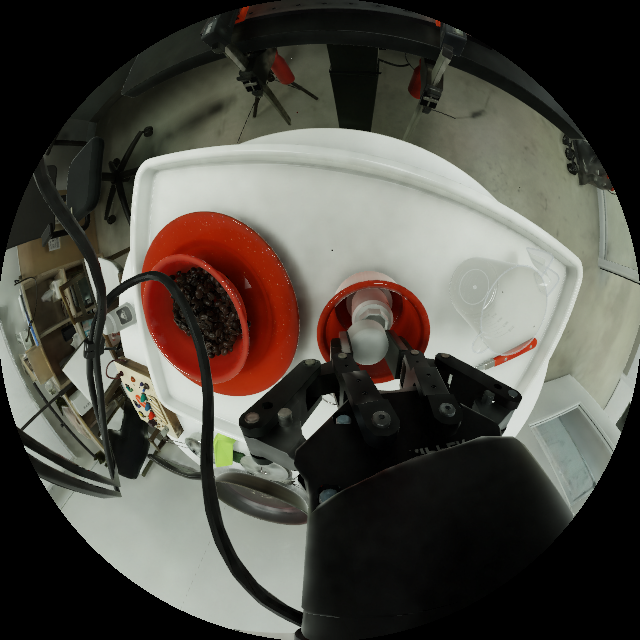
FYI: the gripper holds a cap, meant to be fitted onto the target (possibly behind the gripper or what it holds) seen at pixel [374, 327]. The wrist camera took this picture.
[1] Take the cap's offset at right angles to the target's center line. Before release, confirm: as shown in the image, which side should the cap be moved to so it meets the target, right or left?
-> Right
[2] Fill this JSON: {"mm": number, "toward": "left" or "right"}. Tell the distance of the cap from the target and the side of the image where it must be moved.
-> {"mm": 8.1, "toward": "right"}
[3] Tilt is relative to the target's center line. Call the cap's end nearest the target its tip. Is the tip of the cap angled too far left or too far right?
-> Too far left
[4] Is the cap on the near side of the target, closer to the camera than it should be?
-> No
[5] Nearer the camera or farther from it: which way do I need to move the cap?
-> Nearer the camera.
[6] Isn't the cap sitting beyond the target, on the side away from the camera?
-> Yes
